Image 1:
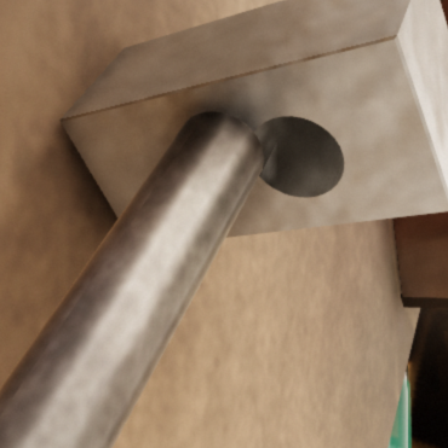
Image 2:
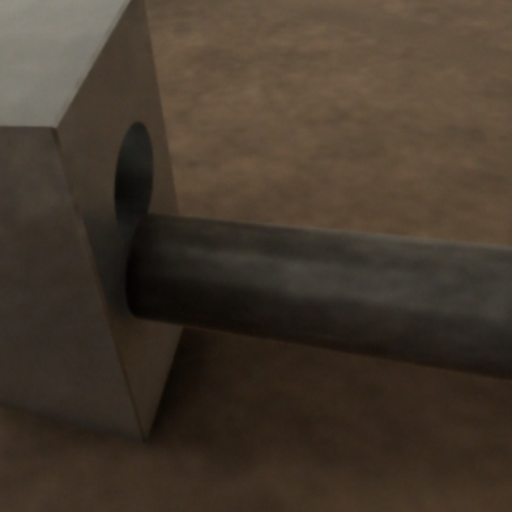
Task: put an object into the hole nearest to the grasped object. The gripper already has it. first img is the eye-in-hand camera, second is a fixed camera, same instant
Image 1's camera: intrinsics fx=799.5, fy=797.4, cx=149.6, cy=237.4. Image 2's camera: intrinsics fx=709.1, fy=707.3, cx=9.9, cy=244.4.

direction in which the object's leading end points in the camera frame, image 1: [0.40, -0.63, 0.67]
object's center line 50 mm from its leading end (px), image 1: (127, 302)
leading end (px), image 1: (221, 149)

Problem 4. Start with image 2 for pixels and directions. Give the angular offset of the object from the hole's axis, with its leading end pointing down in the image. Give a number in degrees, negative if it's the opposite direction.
-1.3

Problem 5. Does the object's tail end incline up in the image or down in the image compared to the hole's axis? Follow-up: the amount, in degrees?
down, 1.3 degrees
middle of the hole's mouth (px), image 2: (135, 181)

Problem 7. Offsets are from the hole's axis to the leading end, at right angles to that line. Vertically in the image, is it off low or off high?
Low

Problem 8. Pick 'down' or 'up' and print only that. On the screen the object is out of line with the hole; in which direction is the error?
down
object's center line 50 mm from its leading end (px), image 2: (457, 307)
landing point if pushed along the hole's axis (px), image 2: (138, 264)
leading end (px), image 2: (143, 265)
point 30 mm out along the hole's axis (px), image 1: (253, 249)
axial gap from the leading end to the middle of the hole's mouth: 1 mm
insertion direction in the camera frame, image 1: [0.39, -0.65, 0.66]
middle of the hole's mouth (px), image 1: (295, 158)
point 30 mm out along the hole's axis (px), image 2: (317, 190)

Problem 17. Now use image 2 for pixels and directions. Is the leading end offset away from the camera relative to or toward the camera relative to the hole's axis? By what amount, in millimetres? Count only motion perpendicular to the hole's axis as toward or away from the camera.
away, 6 mm

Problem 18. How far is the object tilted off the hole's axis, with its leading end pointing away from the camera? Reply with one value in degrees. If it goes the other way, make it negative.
+0.6

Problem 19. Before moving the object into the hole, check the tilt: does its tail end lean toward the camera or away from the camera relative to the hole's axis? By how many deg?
toward, 0.6 degrees
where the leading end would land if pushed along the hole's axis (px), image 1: (223, 147)

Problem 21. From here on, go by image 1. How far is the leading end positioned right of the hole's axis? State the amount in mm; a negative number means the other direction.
-15

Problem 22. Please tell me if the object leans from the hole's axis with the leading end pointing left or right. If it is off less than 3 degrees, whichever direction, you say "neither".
neither
